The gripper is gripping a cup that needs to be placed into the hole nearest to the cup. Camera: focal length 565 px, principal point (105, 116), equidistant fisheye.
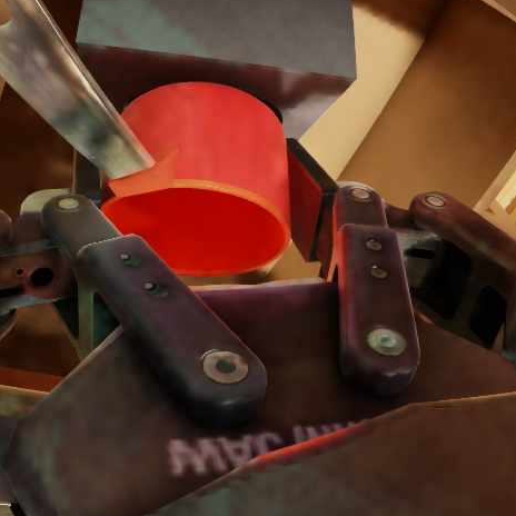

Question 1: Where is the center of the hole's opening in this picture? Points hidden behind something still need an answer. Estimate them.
(203, 118)
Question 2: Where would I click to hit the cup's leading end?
(200, 133)
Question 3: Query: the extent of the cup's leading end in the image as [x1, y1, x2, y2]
[121, 78, 281, 177]
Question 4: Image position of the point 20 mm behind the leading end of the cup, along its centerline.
(195, 189)
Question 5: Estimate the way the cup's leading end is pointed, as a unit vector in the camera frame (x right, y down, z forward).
[0.17, -0.77, 0.61]
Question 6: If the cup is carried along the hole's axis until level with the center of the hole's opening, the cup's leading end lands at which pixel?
(203, 98)
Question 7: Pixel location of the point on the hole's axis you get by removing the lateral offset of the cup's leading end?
(200, 150)
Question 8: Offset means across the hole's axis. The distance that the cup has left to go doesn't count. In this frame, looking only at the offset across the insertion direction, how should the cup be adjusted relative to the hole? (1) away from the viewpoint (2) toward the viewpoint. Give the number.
1
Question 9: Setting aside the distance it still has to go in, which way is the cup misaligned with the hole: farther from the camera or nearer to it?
Nearer
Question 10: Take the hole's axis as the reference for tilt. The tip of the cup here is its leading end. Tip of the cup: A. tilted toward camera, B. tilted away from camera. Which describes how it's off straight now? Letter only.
B
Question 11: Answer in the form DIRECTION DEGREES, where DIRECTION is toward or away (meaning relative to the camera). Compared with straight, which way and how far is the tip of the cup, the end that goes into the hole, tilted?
away 18
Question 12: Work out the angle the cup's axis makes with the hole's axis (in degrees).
18
